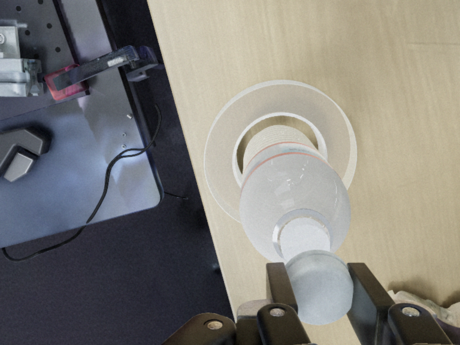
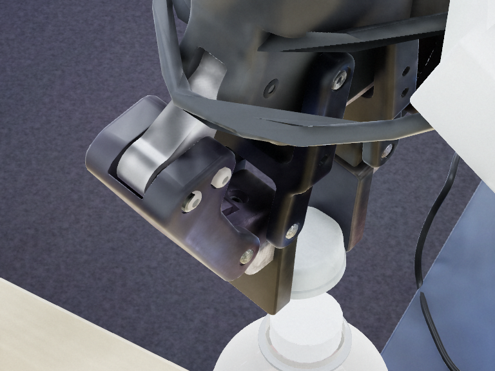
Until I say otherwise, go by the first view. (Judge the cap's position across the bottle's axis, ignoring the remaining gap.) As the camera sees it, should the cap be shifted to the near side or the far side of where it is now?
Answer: the near side

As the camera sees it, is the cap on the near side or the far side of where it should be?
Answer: the far side

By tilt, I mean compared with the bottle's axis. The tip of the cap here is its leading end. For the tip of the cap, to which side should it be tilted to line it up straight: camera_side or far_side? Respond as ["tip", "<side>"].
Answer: ["tip", "far_side"]

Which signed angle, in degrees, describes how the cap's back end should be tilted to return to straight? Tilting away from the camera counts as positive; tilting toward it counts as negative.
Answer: -5°
